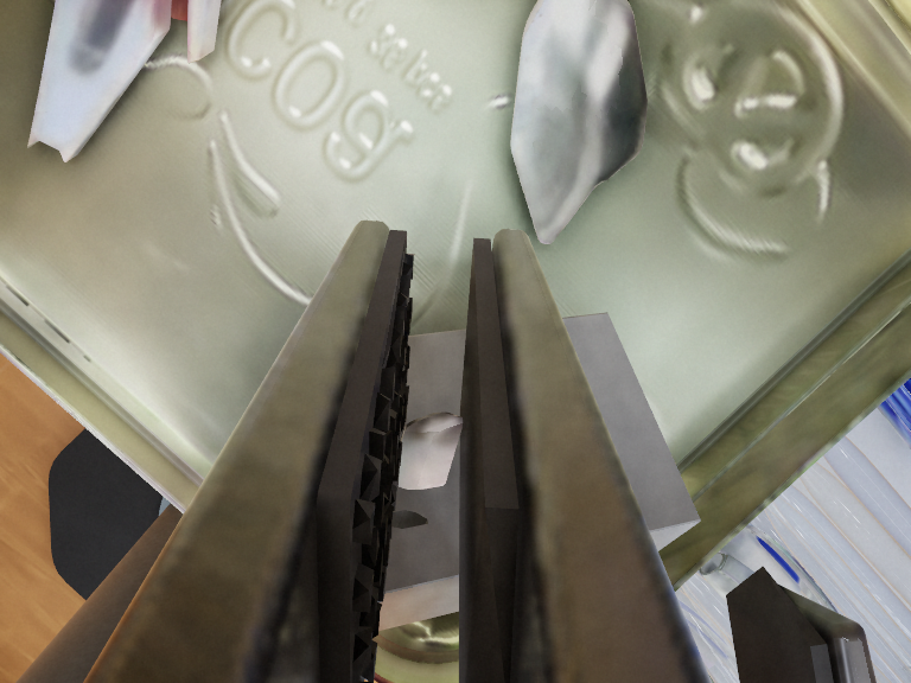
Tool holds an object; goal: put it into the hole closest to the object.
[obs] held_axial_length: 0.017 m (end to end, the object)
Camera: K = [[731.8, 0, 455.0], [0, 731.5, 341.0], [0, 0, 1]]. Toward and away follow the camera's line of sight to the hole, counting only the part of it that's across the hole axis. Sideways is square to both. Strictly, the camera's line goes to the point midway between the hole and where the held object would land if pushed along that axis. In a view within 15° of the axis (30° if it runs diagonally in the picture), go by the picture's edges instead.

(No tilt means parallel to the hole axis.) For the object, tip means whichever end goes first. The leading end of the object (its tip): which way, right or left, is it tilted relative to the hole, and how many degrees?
Right, 3°
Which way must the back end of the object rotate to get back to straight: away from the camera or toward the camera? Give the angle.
Toward the camera, 5°
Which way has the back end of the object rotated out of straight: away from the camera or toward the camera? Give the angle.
Away from the camera, 5°
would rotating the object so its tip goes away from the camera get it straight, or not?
yes
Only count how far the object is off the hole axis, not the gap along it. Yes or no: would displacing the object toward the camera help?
No
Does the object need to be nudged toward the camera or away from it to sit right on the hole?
Away from it
